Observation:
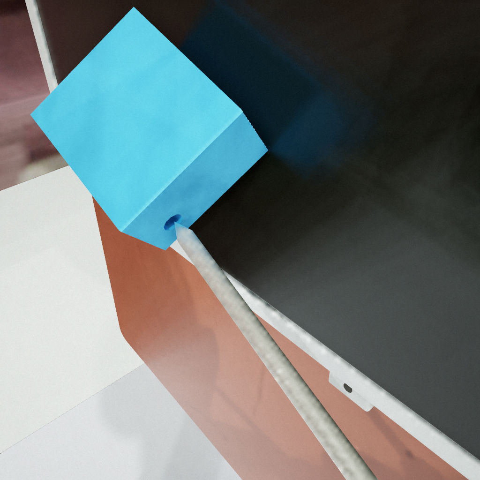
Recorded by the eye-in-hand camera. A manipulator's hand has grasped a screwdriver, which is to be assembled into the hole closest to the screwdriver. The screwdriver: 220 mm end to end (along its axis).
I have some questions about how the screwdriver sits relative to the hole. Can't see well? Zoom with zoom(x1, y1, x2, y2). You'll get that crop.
zoom(140, 180, 240, 280)
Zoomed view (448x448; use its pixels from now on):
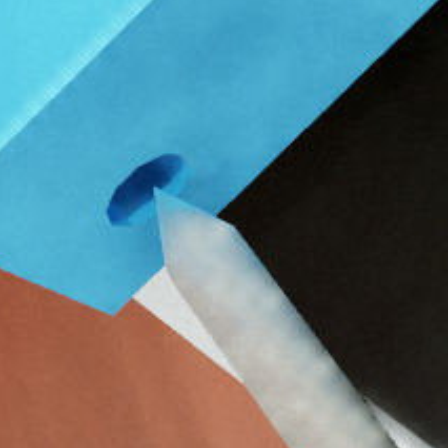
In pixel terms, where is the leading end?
(153, 186)
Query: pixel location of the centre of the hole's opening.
(148, 190)
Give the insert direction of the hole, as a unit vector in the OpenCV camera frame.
[-0.62, -0.69, 0.37]
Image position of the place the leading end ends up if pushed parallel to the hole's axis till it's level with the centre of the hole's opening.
(152, 185)
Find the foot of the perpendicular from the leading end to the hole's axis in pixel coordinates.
(149, 191)
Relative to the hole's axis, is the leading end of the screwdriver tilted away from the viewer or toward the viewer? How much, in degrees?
8° away
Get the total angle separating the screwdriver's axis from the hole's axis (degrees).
9
